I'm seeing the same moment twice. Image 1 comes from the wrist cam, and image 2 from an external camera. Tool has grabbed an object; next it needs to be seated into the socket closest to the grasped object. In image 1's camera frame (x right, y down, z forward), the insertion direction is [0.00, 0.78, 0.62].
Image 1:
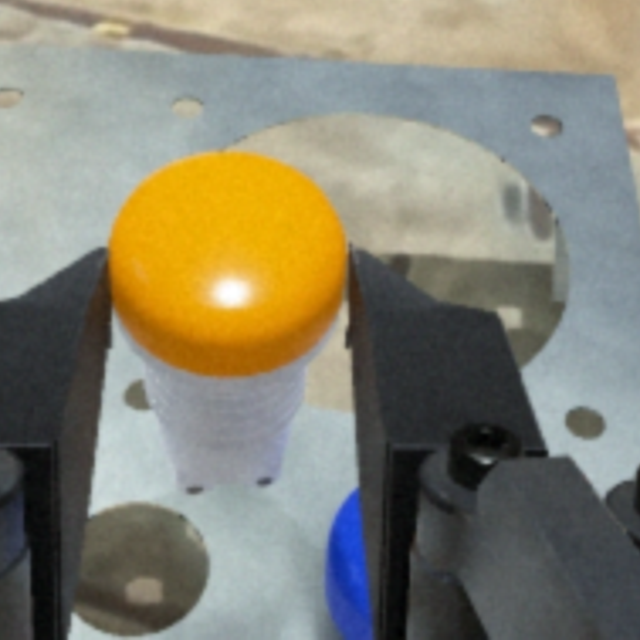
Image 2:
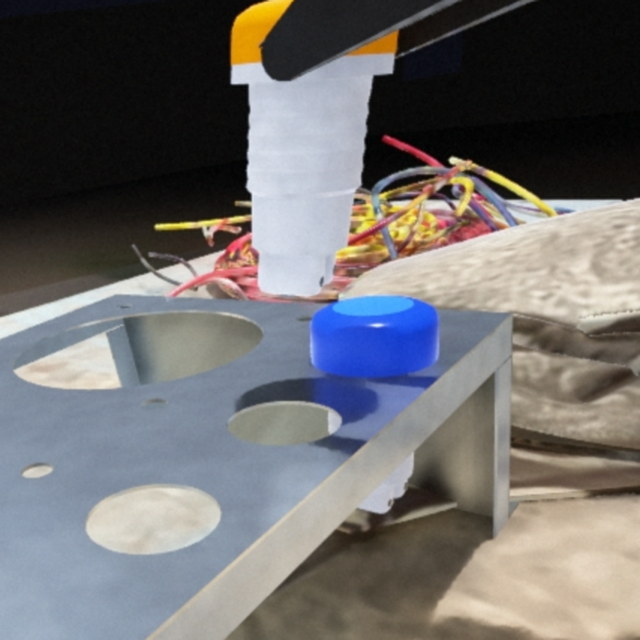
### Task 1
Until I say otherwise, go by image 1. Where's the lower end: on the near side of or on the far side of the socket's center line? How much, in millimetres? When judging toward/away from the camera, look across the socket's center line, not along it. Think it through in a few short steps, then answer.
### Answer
Image 1: lower end at (223, 457), socket at (134, 566)
Image 2: lower end at (296, 289), socket at (283, 421)
Let g be the gap along the axis, d the offset away from image 1's camera, and s the offset to the right in image 1
s ≈ 12.9 mm
In image 1 it looks 12.7 mm out along the axis: 0.53 g + 0.84 d - 0.04 s = 12.7
In image 2 it looks 26.0 mm out along the axis: 0.92 g + 0.15 d + 0.37 s = 26.0
Solving: g = 22.9 mm, d = 1.3 mm
Answer: 1.3 mm to the far side

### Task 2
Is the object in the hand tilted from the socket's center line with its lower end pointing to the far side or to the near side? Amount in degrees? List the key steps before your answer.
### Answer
If it were straight, the object would be seen about 36° from end-on
It's seen about 30° from end-on
Its tail end leans 36 - 30 = 6° to the near side, so its lower end points to the far side
Answer: 6° to the far side

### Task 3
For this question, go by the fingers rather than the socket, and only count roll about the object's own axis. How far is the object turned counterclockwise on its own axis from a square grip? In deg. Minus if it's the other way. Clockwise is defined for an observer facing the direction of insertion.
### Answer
8

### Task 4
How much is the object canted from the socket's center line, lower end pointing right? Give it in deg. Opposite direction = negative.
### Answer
0
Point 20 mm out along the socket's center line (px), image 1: (128, 483)
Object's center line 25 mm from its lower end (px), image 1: (225, 353)
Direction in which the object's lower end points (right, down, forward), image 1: [-0.02, 0.71, 0.70]
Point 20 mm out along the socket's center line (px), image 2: (277, 322)
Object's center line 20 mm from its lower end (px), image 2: (302, 183)
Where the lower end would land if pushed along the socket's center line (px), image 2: (300, 397)
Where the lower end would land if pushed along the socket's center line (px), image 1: (223, 554)

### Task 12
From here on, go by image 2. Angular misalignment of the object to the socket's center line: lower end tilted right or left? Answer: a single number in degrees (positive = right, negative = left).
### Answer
-6

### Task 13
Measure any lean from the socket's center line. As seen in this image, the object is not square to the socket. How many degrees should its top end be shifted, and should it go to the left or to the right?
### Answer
6 degrees, to the left

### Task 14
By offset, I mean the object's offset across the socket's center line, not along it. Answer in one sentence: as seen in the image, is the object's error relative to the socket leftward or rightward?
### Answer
Its error is rightward.

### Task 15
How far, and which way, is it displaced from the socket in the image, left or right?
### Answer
3.7 mm right
